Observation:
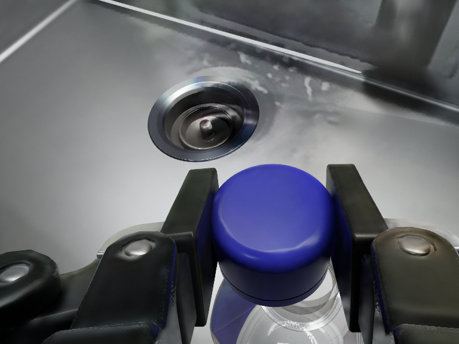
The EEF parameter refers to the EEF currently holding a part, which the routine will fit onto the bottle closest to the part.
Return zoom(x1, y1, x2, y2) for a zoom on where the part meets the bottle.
zoom(140, 130, 350, 340)
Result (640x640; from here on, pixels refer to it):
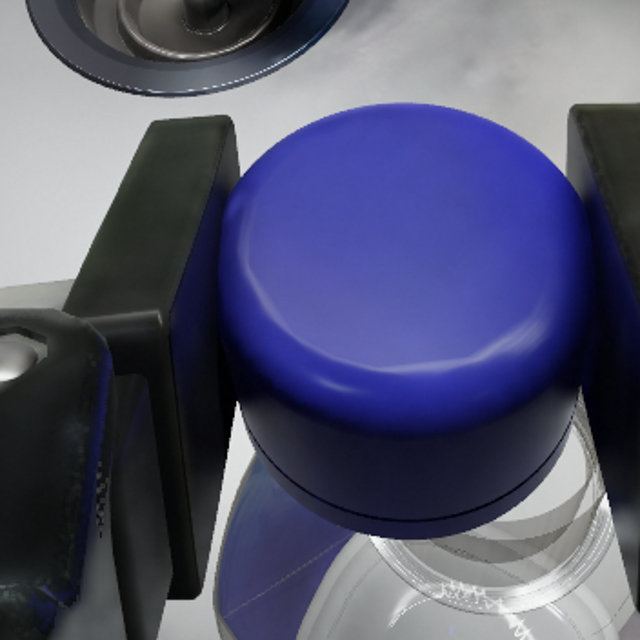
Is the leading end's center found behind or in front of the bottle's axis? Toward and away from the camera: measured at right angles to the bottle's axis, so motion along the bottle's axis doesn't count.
in front
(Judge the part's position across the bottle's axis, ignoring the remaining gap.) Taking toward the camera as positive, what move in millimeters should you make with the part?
-3.0 mm
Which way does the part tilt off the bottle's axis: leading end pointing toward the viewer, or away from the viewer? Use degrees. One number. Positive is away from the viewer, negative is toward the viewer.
-8
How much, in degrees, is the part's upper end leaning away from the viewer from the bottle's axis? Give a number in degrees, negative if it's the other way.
8
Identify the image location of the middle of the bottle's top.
(495, 411)
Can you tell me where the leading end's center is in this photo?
(404, 376)
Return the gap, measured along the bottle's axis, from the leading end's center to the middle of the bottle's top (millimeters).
15.5 mm
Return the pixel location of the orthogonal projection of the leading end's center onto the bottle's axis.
(502, 351)
